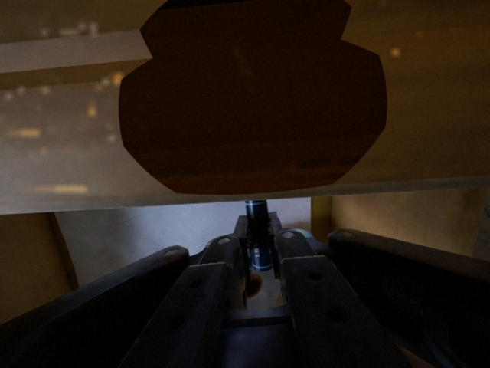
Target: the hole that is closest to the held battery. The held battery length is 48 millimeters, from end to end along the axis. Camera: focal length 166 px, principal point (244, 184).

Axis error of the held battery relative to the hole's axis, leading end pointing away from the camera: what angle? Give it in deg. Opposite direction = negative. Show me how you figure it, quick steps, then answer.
Leading end at (263, 266)
30 mm back along its center line: (258, 223)
If it were straight, that would be at (248, 228)
The difference has a component of 1.3 px farther from the camera
At about 0.68 px/mm, that's 1.3 / 0.68 = 1.9 mm
Its back end leans asin(1.9 / 30) = 4° that way, so its leading end points closer to the camera
So: -4

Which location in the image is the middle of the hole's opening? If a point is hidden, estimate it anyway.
(249, 285)

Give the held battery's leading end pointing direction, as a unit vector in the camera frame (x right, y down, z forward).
[0.13, 0.99, 0.08]

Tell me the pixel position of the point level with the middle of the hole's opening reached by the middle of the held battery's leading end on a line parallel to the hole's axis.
(268, 277)

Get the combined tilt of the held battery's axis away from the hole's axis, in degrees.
15
